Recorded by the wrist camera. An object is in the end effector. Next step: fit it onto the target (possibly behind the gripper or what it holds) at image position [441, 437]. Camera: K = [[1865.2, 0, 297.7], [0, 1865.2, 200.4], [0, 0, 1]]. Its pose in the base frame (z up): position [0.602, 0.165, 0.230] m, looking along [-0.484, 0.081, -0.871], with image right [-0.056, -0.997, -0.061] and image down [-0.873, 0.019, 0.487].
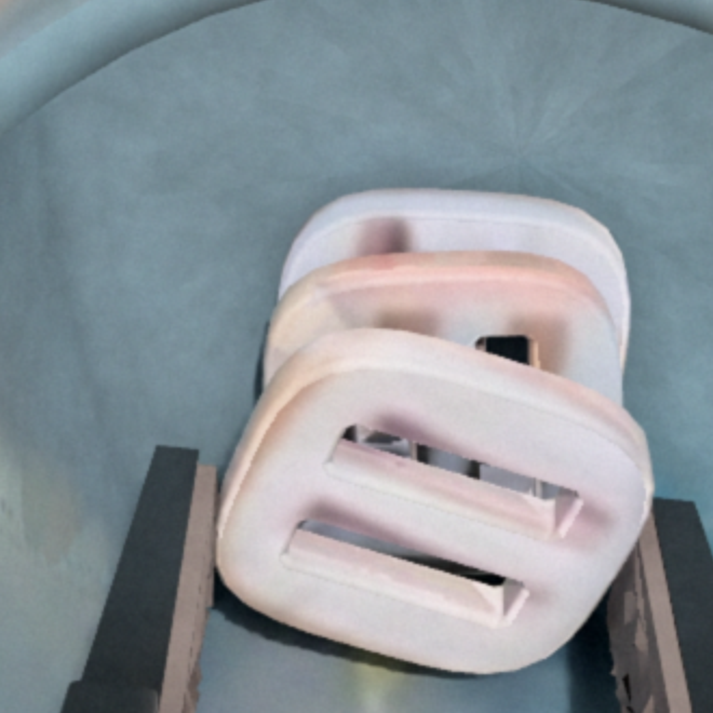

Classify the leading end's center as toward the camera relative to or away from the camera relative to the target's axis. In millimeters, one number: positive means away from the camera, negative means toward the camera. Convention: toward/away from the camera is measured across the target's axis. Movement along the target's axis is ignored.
-3.1
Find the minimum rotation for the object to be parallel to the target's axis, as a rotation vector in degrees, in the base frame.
[0, 5, 0]
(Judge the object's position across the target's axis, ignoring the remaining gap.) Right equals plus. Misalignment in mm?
-1.4 mm
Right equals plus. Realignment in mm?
1.4 mm
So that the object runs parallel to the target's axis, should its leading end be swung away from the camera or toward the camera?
away
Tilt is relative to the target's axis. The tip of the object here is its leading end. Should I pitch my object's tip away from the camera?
Yes.
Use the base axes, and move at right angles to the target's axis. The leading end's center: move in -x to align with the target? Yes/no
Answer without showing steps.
yes
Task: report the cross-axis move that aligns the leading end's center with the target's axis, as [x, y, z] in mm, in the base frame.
[-3.1, -1.3, 0.0]
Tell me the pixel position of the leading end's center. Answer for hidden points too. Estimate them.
x=428, y=488
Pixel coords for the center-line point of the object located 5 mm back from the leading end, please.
x=428, y=523
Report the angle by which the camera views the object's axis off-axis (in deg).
43
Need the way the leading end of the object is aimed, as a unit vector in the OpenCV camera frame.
[0.06, -0.57, 0.82]
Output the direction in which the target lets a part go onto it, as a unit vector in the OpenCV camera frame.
[0.06, -0.49, 0.87]
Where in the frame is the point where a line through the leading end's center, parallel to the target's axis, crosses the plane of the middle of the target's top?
x=428, y=414
